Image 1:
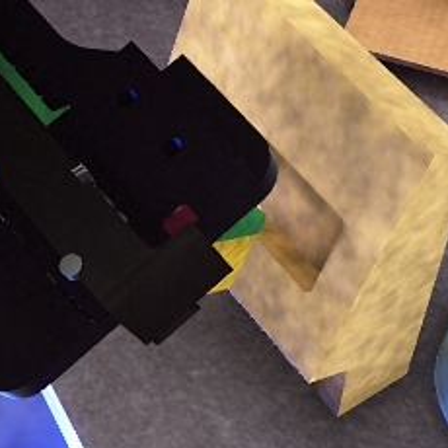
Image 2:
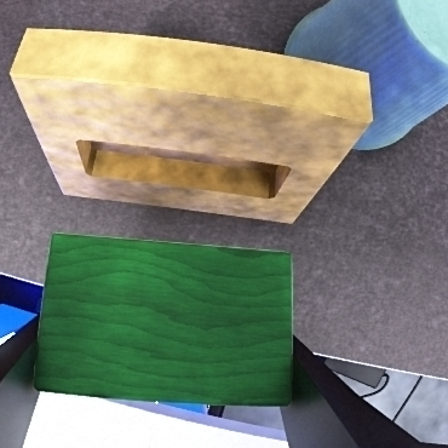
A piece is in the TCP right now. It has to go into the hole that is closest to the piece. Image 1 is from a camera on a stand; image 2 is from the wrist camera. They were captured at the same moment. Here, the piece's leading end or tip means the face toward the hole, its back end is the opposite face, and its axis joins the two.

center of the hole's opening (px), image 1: x=252, y=181
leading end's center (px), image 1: x=171, y=167
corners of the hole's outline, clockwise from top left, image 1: x=199, y=69, x=346, y=222, x=308, y=296, x=172, y=145
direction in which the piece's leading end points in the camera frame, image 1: [0.60, -0.24, 0.77]
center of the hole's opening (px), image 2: x=181, y=170
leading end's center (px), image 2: x=170, y=254
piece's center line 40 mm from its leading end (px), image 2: x=162, y=382
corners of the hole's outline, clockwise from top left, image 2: x=74, y=139, x=293, y=167, x=273, y=199, x=86, y=175
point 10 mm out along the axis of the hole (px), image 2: x=178, y=195
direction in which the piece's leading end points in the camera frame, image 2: [0.05, -0.94, 0.33]
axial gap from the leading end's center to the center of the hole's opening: 34.0 mm
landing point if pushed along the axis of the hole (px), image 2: x=183, y=158
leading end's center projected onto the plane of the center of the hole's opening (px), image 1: x=263, y=157
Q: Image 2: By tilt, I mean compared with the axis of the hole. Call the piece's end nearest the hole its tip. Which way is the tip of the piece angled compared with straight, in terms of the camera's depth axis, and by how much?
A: Away from the camera, 2.2°
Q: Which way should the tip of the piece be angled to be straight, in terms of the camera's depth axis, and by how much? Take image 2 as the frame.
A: Toward the camera, 2.2°
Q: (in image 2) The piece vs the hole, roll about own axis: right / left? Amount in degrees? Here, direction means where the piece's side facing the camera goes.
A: right, 1.9°
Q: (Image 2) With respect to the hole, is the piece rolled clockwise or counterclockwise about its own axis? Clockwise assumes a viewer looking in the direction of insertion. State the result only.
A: clockwise
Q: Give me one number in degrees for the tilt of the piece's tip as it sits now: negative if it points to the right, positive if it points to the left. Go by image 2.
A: +3.3°
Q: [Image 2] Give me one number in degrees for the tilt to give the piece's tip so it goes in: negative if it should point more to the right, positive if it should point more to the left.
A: -3.3°
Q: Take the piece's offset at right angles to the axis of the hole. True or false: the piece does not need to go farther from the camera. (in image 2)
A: False
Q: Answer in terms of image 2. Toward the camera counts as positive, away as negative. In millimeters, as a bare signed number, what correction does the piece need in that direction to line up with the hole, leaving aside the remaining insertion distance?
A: -9.2
